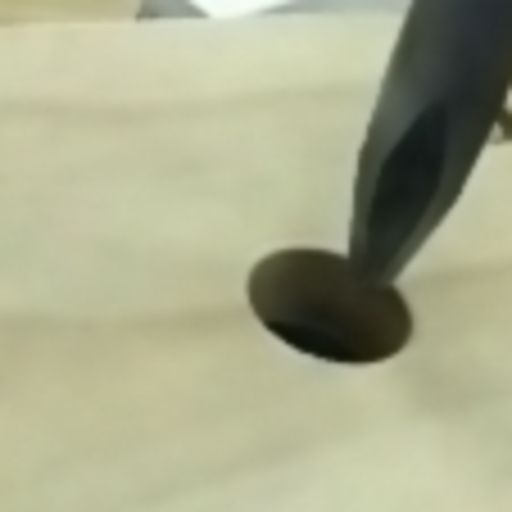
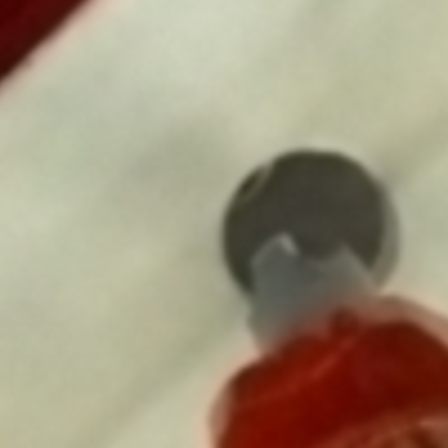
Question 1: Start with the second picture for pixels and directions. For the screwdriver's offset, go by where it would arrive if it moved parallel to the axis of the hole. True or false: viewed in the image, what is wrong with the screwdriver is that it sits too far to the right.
False

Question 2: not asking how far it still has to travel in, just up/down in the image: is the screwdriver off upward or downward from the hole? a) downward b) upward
a

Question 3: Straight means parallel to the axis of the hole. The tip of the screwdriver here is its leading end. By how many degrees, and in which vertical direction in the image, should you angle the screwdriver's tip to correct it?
9° down

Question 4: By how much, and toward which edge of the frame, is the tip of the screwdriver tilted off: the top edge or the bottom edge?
9° toward the top edge
